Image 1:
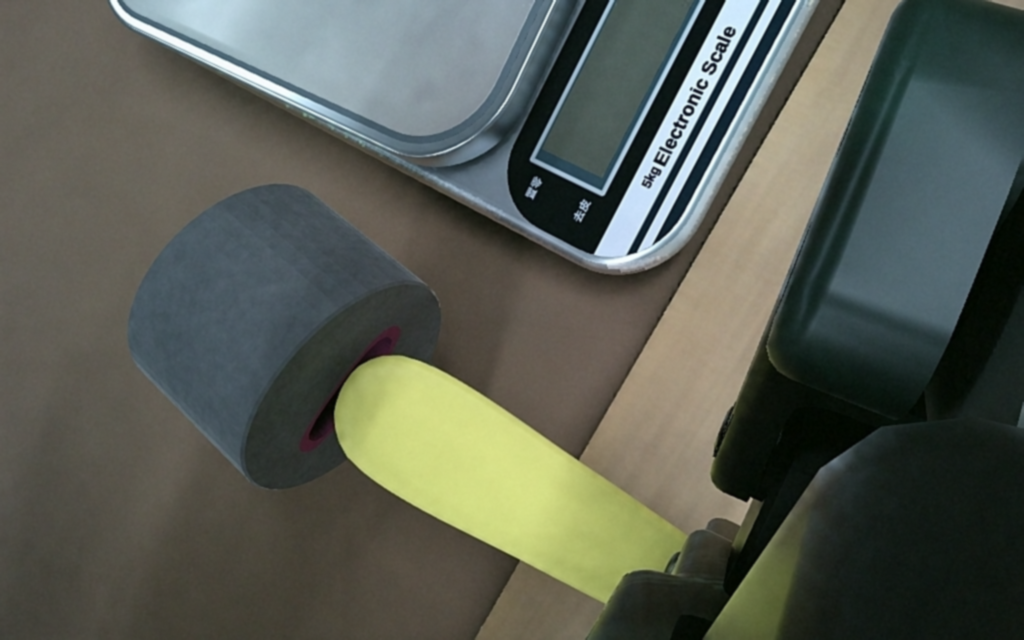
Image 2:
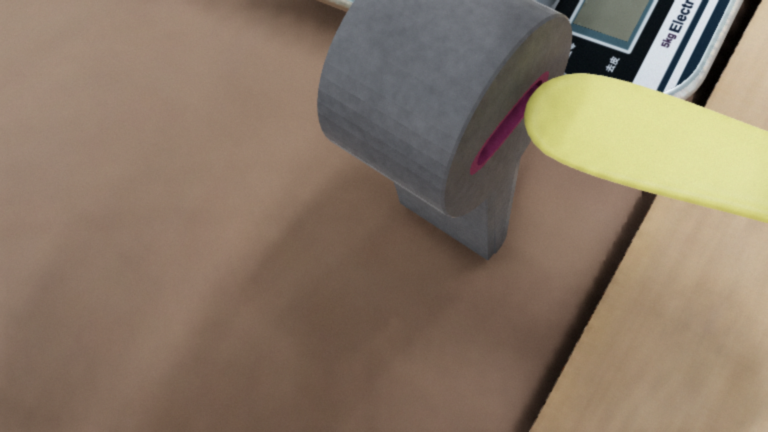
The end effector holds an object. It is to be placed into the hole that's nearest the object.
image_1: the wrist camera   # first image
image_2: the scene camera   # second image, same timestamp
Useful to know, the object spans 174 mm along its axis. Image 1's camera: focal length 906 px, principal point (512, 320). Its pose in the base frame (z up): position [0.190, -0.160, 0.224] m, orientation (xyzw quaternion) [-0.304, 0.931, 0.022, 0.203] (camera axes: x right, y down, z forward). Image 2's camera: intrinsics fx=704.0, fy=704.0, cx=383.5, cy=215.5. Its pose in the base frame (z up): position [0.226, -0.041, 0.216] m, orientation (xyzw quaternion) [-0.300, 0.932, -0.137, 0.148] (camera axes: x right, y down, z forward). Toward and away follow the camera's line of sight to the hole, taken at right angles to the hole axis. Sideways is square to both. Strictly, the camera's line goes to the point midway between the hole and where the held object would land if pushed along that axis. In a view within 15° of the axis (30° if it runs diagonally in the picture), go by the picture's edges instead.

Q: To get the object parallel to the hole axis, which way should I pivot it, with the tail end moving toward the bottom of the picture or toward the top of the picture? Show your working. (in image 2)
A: Leading end at (528, 101)
30 mm back along its center line: (668, 146)
If it were straight, that would be at (656, 170)
The difference has a component of 27.0 px toward the top of the picture
At about 5.17 px/mm, that's 27.0 / 5.17 = 5.2 mm
Its tail end leans asin(5.2 / 30) = 10° that way, so its leading end points toward the bottom of the picture
Answer: Down

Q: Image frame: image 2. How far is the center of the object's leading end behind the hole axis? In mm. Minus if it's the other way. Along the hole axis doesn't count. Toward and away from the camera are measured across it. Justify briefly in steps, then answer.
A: Image 2: leading end at (528, 101), hole at (510, 122)
Image 1: leading end at (344, 387), hole at (350, 389)
Let g be the gap along the axis, d the offset away from image 2's camera, and s the offset downward in image 2
s ≈ -5.9 mm
In image 2 it looks 1.1 mm out along the axis: 0.96 g + 0.28 d + 0.01 s = 1.1
In image 1 it looks 0.5 mm across the axis (down is positive): -0.7 d + 0.71 s = 0.5
Solving: g = 3.2 mm, d = -6.7 mm
Answer: -6.7

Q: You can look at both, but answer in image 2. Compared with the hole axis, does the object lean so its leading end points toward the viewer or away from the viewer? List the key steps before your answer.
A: If it were straight, the object would be seen about 74° from end-on
It's seen about 77° from end-on
Its tail end leans 77 - 74 = 3° away from the viewer, so its leading end points toward the viewer
Answer: Toward

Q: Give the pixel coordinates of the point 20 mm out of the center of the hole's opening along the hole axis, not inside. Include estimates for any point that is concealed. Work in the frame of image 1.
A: (420, 452)

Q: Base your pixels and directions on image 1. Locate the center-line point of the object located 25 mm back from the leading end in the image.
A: (447, 450)

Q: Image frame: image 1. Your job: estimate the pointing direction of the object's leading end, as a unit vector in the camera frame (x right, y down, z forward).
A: [-0.81, -0.42, 0.41]

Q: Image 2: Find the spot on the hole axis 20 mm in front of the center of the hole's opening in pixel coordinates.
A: (588, 165)

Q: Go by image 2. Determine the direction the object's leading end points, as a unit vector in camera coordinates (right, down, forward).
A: [-0.87, -0.36, 0.34]

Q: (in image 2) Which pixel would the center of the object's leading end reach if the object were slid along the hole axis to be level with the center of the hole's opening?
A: (516, 94)

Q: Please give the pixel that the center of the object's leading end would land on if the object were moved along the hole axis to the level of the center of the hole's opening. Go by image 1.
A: (333, 377)
